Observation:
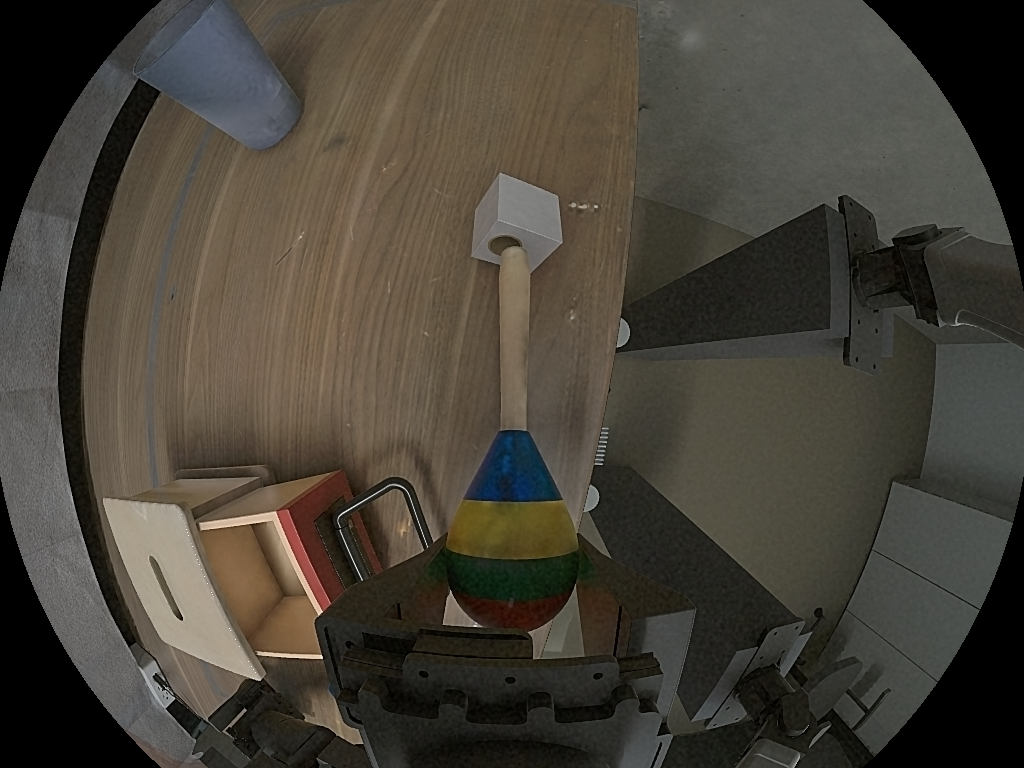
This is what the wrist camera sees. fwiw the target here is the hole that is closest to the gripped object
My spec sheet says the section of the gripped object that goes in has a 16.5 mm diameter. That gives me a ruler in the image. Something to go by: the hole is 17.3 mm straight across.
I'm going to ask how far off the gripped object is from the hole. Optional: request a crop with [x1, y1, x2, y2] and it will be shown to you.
[430, 210, 580, 360]
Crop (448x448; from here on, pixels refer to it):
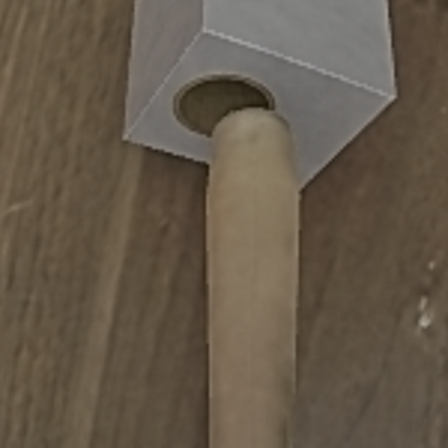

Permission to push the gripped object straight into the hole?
No. Move the gripped object 5.7 mm left and 3.6 mm away from the camera. Then slide it straight in.
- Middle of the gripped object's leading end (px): (254, 125)
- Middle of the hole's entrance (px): (224, 107)
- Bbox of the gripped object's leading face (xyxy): [217, 102, 290, 146]
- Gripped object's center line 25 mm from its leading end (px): (253, 237)
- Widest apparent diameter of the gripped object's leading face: 74 px
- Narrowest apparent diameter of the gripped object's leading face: 44 px
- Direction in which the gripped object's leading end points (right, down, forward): [0.01, -0.96, 0.28]
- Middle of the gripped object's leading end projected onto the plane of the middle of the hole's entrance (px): (254, 95)
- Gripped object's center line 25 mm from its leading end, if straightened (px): (253, 236)
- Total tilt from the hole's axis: 1°
